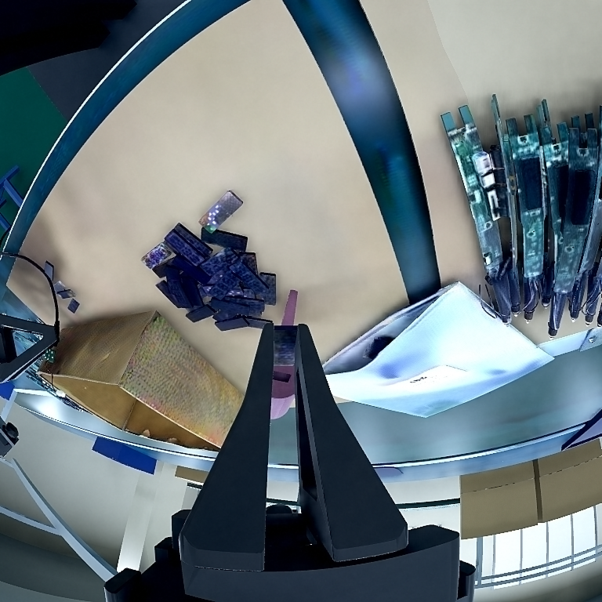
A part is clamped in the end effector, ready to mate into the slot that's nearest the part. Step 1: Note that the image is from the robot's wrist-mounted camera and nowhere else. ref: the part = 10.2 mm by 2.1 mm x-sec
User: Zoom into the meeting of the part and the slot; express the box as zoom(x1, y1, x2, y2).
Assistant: zoom(210, 300, 320, 410)
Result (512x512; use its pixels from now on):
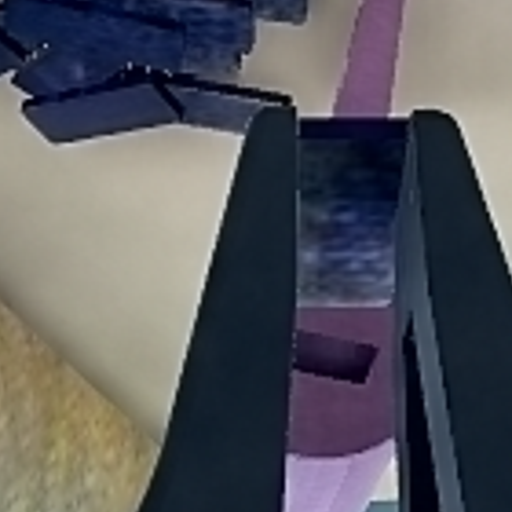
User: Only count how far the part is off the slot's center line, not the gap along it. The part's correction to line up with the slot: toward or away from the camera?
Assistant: Away
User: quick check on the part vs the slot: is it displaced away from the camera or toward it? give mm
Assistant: toward the camera, 4.7 mm
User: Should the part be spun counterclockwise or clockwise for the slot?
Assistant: Clockwise
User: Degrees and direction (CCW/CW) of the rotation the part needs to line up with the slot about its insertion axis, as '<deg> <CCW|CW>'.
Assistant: 12 CW
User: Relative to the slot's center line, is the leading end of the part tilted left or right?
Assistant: Right
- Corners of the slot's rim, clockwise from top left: [264, 322], [379, 346], [373, 387], [256, 361]
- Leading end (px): [336, 297]
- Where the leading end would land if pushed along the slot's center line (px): [305, 390]
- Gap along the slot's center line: 22.3 mm
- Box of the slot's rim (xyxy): [256, 322, 379, 387]
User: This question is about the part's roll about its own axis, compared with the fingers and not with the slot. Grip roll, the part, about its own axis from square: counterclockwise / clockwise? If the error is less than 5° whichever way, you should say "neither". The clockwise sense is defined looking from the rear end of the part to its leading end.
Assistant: neither
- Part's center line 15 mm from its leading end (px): [344, 214]
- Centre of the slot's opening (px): [318, 354]
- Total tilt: 6°
